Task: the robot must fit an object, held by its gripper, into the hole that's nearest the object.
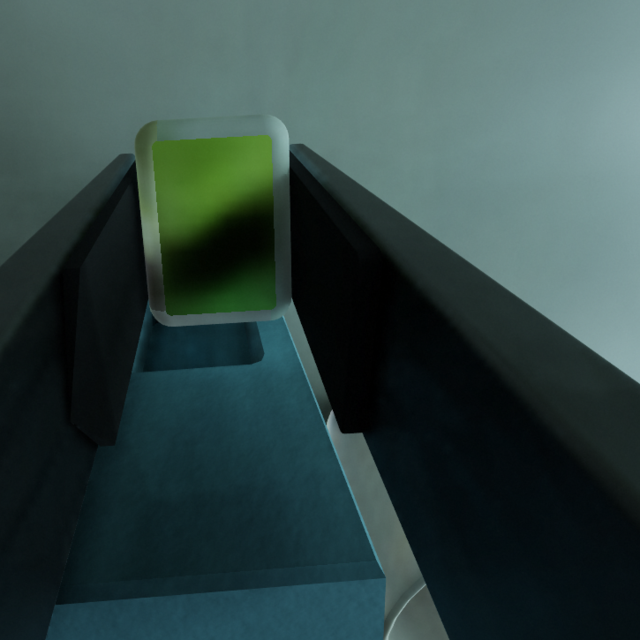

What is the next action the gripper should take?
Move the object 8.4 mm to the left and 5.2 mm away from the viewer. Then slide it straight in.
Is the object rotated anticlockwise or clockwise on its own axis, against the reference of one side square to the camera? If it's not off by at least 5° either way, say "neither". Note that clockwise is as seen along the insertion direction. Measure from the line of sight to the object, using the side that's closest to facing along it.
neither
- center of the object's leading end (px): (218, 272)
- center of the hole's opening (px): (191, 298)
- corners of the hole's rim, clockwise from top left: (147, 260), (239, 254), (266, 363), (105, 374)
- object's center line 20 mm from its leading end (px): (214, 204)
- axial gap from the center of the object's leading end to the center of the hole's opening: 9.8 mm
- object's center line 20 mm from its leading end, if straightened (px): (214, 204)
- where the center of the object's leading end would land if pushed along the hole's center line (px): (220, 304)
